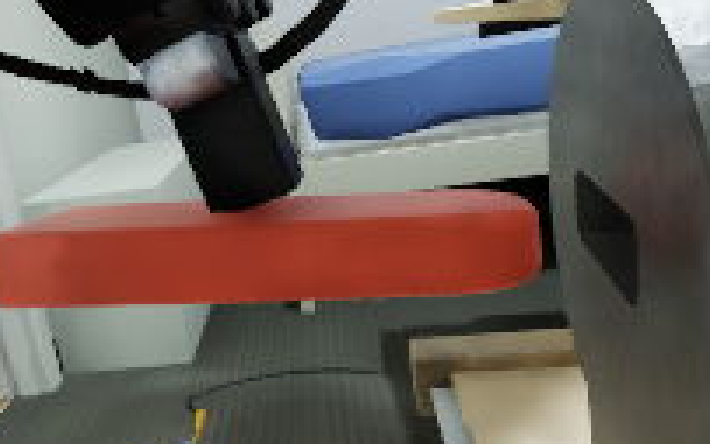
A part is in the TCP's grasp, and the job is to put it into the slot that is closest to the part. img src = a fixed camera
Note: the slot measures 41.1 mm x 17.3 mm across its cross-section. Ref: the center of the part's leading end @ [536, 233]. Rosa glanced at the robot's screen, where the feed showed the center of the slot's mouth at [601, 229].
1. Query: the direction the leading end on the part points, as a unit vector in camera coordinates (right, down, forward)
[0.95, -0.07, -0.30]
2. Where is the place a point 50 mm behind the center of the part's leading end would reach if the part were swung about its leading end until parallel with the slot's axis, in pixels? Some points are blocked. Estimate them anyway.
[295, 247]
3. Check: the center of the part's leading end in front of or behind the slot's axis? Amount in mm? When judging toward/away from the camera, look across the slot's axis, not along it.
Hard to tell from this view: somewhere between 13.0 mm in front and 2.0 mm in front. I'd look again from closer, or from another side.
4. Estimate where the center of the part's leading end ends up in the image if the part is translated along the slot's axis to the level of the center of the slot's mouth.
[608, 228]
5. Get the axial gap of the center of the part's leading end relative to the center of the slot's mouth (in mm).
12.7 mm
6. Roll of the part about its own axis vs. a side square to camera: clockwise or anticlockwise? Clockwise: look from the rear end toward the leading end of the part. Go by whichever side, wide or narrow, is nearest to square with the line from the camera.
Clockwise
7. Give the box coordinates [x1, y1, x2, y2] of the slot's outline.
[574, 168, 638, 306]
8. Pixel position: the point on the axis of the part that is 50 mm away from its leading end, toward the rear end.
[294, 242]
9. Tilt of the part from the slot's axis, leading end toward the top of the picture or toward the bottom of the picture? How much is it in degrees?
Down, 1°
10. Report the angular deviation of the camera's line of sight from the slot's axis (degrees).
76°
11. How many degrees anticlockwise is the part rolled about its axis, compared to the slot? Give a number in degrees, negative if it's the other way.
8
